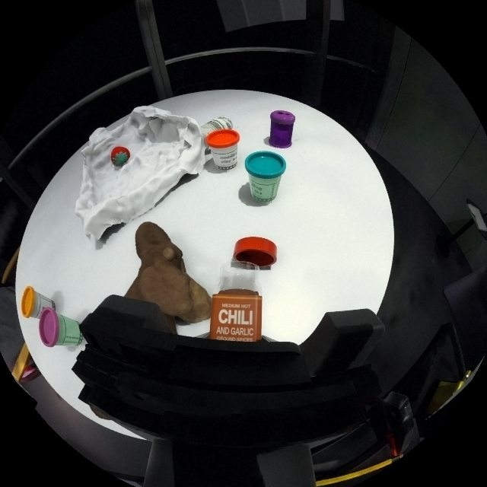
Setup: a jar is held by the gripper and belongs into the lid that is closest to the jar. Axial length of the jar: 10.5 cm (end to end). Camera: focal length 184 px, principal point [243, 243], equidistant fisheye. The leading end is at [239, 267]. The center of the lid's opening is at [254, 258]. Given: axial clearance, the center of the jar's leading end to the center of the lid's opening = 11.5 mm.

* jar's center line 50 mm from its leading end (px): [237, 319]
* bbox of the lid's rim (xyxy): [235, 250, 274, 265]
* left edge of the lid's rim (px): [235, 256]
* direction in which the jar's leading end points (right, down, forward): [0.04, -0.89, 0.46]
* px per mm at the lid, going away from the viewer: 0.4
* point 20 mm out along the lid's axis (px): [252, 277]
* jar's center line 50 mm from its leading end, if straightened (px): [232, 319]
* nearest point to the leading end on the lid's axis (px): [253, 269]
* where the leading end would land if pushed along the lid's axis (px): [241, 257]

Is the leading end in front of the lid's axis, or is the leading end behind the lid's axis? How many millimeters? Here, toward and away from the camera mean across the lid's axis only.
Hard to tell from this view: somewhere between 6.0 mm in front and 5.0 mm behind. I'd look again from closer, or from another side.

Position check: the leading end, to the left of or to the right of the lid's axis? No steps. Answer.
left

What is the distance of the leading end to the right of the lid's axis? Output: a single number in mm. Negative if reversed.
-13.7
